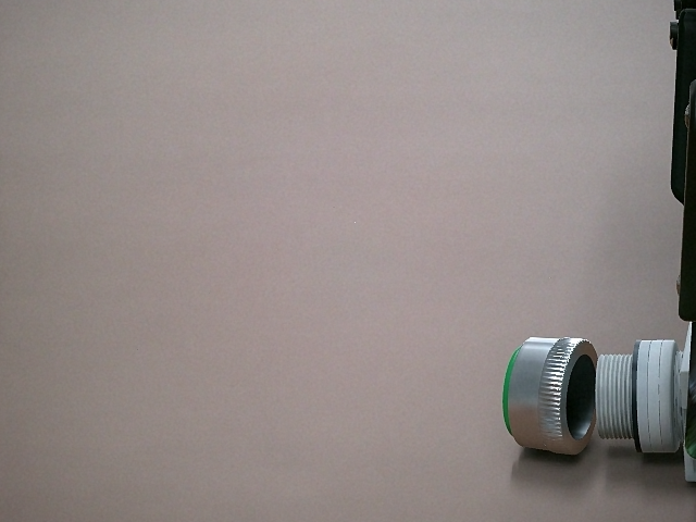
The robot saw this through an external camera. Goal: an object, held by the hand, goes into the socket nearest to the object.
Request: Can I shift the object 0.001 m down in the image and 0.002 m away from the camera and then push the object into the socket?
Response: No. That move goes the wrong way. Swing the object's tail end 6° down in the image and 12° toward the camera, pivoting on its leading end. Move the object 0.001 m down in the image and 0.002 m toward the camera. Then push it straight in.
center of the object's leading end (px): (600, 396)
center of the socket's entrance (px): (581, 397)
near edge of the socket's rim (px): (566, 395)
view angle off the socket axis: 70°
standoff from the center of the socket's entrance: 0.004 m
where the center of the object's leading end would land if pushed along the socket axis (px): (583, 395)
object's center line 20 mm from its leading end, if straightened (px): (678, 404)
